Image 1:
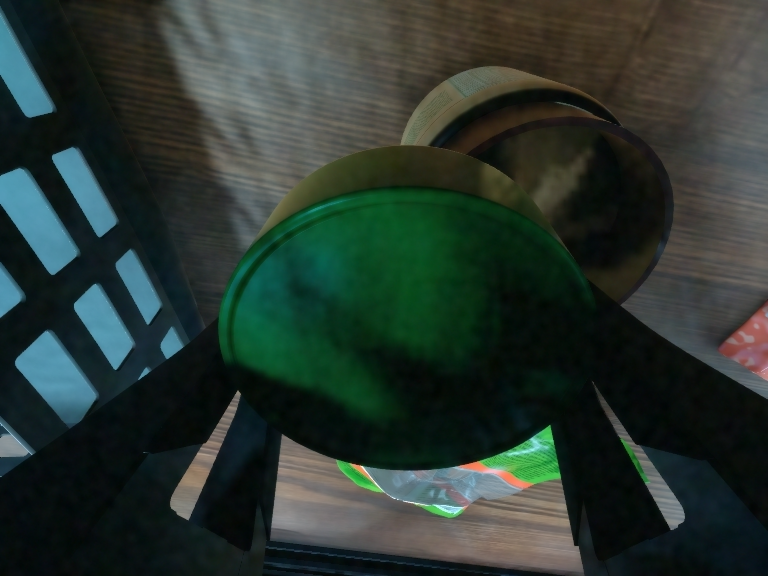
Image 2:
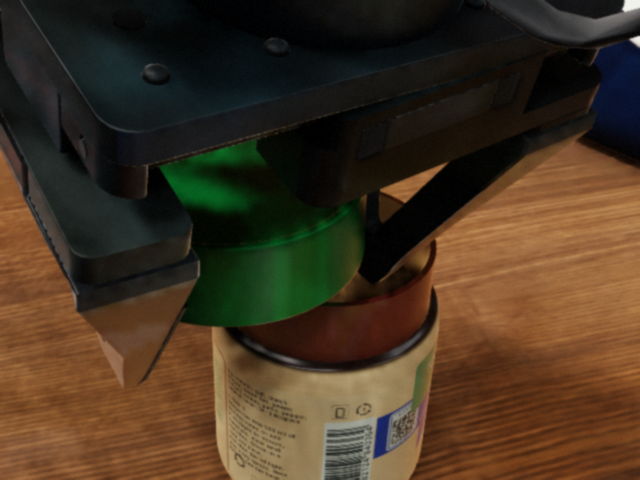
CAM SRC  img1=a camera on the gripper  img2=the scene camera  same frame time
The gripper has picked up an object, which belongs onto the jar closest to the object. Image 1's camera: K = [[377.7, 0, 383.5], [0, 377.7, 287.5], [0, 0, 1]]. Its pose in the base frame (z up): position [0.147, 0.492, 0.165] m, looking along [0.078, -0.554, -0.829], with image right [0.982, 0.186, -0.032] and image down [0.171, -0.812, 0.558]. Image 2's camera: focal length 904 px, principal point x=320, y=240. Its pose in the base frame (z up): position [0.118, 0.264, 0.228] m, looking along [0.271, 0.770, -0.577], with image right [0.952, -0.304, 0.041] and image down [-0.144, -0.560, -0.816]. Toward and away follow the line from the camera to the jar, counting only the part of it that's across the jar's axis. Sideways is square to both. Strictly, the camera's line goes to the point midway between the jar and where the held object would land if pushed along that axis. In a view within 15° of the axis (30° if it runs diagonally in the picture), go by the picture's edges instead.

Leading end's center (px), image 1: x=403, y=299
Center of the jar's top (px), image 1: x=536, y=250
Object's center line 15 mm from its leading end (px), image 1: x=403, y=345
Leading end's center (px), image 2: x=232, y=240
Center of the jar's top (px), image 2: x=329, y=238
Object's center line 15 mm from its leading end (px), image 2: x=230, y=189
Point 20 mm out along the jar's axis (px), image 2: x=332, y=175
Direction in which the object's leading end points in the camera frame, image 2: [-0.03, 0.81, 0.58]
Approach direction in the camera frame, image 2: [-0.04, 0.82, 0.58]
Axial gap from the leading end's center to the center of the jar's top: 12.6 mm
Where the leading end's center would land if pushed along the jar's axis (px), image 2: x=233, y=280
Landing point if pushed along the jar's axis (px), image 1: x=403, y=269
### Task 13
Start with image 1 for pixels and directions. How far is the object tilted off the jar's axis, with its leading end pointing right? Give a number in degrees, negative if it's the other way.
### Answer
1
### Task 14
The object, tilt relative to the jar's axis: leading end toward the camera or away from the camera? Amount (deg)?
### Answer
0 degrees
